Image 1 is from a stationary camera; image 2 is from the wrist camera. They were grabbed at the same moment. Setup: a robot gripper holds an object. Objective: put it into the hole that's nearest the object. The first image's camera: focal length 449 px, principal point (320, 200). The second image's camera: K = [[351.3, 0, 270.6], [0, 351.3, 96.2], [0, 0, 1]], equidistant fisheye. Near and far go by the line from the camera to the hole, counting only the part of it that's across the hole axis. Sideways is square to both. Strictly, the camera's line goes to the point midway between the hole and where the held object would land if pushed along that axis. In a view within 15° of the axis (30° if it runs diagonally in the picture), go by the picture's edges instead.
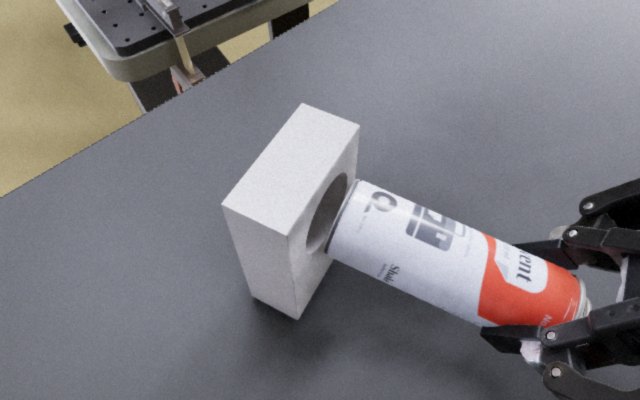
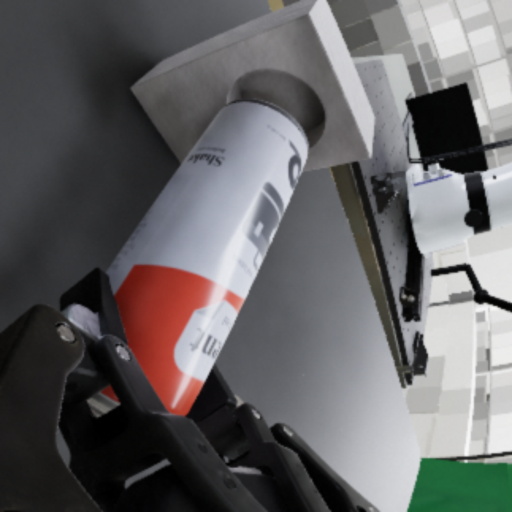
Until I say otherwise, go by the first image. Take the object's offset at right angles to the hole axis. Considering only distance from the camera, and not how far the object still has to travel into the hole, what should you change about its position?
Move it closer to the camera
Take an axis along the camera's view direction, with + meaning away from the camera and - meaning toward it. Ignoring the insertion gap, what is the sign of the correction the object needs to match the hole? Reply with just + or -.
-
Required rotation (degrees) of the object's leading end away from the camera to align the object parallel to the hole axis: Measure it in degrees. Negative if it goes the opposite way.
+8
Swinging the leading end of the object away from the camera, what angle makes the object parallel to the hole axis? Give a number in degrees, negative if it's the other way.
+8
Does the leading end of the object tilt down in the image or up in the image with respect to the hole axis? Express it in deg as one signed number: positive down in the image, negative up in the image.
0
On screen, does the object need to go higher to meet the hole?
No
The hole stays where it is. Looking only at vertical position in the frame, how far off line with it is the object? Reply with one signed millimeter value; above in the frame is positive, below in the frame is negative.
+2.0 mm
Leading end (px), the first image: (339, 215)
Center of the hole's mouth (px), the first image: (327, 213)
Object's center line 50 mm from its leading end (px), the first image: (413, 249)
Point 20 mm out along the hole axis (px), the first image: (357, 227)
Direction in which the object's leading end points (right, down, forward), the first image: [-0.90, -0.41, 0.13]
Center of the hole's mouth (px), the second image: (274, 115)
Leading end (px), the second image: (262, 136)
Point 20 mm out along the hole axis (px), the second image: (262, 138)
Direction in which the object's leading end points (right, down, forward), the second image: [0.36, -0.59, 0.72]
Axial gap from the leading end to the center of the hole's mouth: 4.7 mm
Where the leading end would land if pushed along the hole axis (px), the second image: (265, 131)
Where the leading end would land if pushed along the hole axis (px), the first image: (333, 212)
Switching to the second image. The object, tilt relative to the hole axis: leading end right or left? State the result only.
Right
